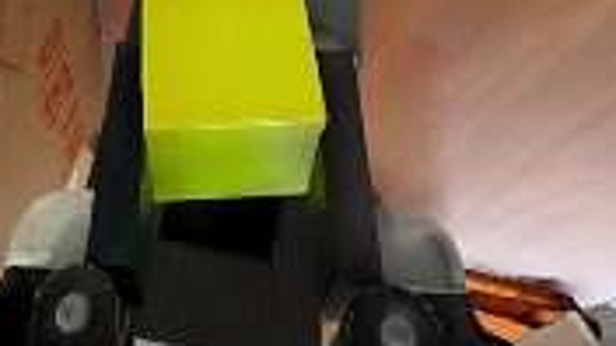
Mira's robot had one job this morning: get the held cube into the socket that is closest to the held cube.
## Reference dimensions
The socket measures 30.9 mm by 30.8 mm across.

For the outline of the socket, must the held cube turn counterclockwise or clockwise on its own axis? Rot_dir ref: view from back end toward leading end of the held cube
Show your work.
Across its leading end, its midline runs from (151, 129) to (295, 121)
Matched to the socket, that would run from (153, 113) to (296, 137)
So it's rolled about 13° counterclockwise
Answer: clockwise
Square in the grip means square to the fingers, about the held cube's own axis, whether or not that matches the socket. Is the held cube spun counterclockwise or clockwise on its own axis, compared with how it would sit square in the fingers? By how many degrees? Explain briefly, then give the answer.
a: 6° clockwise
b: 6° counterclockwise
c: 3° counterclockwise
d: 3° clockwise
Across its leading end, its midline runs from (151, 129) to (295, 121)
Square in the fingers, that would run from (151, 121) to (296, 128)
So it's rolled about 6° counterclockwise
Answer: b
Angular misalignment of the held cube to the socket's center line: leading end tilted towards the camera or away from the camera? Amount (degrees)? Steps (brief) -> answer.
If it were straight, the held cube would be seen about 21° from end-on
It's seen about 26° from end-on
Its back end leans 26 - 21 = 5° away from the camera, so its leading end points towards the camera
Answer: 5° towards
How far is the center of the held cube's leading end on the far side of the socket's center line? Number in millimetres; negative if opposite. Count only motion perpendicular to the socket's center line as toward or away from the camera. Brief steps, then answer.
Leading end at (223, 125), socket at (222, 184)
Gap along the axis ≈ 47.6 mm
Pushed straight in, it lands at (220, 195)
Its miss has a component of 11.3 px towards the camera
Scale that way ≈ 4.11 px/mm
Offset = 11.3 / 4.11 = 2.7 mm
Answer: -2.7
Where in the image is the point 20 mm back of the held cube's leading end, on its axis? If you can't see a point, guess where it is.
(226, 74)
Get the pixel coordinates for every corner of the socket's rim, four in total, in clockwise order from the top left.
(174, 115), (288, 134), (276, 261), (150, 237)
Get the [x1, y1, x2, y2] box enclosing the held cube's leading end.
[150, 57, 307, 203]
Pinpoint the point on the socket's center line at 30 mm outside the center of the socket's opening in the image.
(224, 142)
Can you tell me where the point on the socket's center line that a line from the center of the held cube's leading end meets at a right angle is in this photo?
(226, 111)
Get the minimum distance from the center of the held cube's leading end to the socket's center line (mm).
2.8
